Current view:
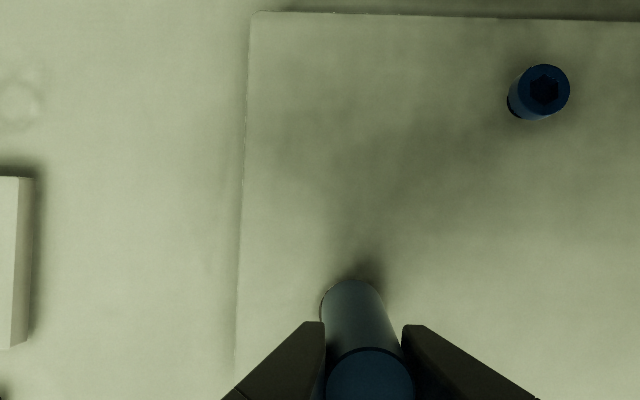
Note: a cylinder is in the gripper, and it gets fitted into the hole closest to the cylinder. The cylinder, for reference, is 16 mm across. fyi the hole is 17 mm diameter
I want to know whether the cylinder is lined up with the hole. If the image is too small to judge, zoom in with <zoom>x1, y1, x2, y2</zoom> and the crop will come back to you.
<zoom>240, 200, 440, 400</zoom>
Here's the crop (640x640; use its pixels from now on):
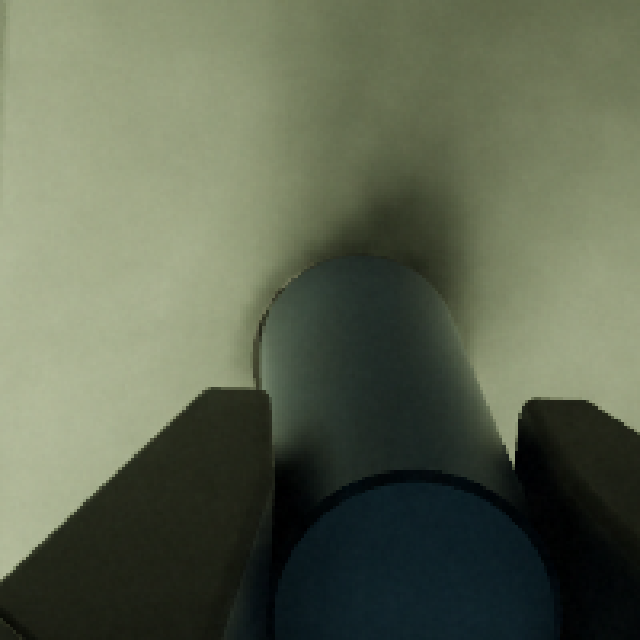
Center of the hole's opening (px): (354, 360)
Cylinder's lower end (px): (358, 348)
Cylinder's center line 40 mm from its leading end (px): (399, 547)
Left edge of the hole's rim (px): (252, 359)
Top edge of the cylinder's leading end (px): (359, 252)
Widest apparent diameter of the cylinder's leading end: 196 px
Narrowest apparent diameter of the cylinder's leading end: 190 px
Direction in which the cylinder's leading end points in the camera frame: [0.00, -0.09, 1.00]
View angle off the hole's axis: 11°
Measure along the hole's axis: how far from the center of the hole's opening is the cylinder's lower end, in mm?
Can't tell exactly when looking along the axis: roughly 1 to 17 mm. A side view would help.
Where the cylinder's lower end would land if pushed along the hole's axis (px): (357, 337)
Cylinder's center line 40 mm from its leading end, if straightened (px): (372, 472)
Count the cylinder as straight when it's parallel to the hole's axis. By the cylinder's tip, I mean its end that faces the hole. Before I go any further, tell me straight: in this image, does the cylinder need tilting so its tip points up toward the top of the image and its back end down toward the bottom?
No
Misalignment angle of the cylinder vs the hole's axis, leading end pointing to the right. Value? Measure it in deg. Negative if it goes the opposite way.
-2
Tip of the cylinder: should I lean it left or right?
Right.
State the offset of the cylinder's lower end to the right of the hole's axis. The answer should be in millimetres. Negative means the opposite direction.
0.2
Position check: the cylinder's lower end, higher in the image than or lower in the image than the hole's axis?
Higher
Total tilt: 7°
